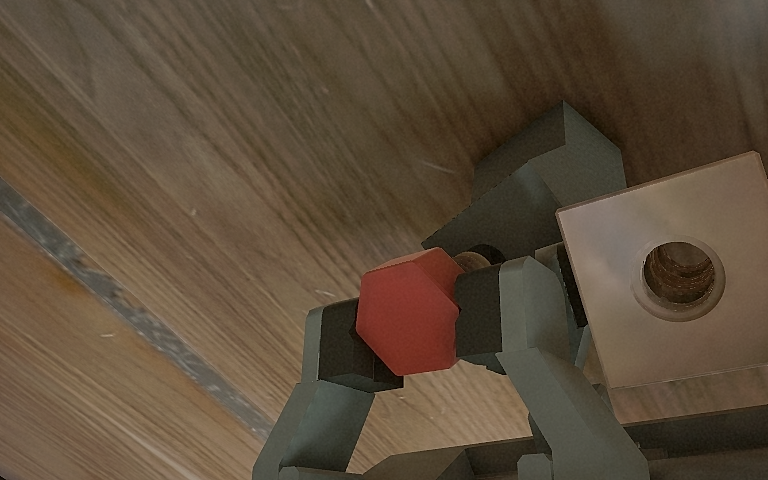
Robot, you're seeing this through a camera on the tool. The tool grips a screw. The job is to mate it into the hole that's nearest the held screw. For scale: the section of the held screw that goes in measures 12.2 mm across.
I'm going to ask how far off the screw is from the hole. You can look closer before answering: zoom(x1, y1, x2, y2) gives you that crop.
zoom(360, 200, 580, 420)
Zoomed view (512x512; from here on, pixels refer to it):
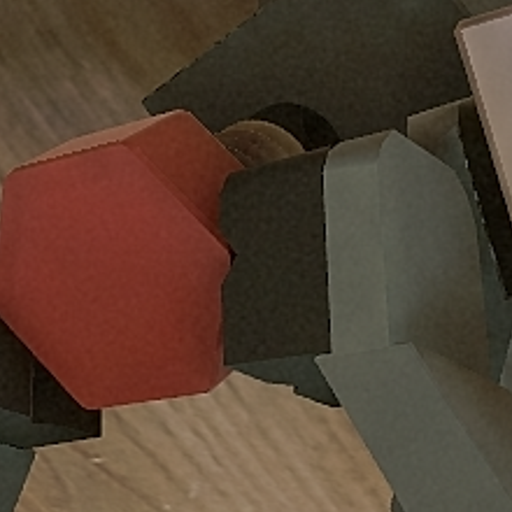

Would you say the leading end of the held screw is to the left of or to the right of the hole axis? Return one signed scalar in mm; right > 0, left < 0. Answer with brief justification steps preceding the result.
Leading end at (262, 174), hole at (290, 158)
Gap along the axis ≈ 14.8 mm
Pushed straight in, it lands at (313, 137)
Its miss has a component of 21.7 px right
Scale that way ≈ 8.52 px/mm
Offset = 21.7 / 8.52 = 2.5 mm
Answer: 2.5

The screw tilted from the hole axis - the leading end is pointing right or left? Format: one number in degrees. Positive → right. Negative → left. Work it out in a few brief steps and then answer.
Leading end at (262, 174)
30 mm back along its center line: (123, 268)
If it were straight, that would be at (131, 270)
The difference has a component of 8.4 px left
At about 10.47 px/mm, that's 8.4 / 10.47 = 0.8 mm
Its rear end leans asin(0.8 / 30) = 2° that way, so its leading end points right
Answer: 2

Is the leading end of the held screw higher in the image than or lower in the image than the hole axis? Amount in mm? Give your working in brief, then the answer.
Leading end at (262, 174), hole at (290, 158)
Gap along the axis ≈ 14.8 mm
Pushed straight in, it lands at (313, 137)
Its miss has a component of 24.5 px toward the top of the picture
Scale that way ≈ 8.49 px/mm
Offset = 24.5 / 8.49 = 2.9 mm
Answer: Higher, 2.9 mm
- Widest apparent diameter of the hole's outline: 117 px
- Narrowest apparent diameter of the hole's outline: 103 px
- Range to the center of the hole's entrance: 17.2 cm
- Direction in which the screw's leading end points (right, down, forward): [0.52, -0.23, 0.82]
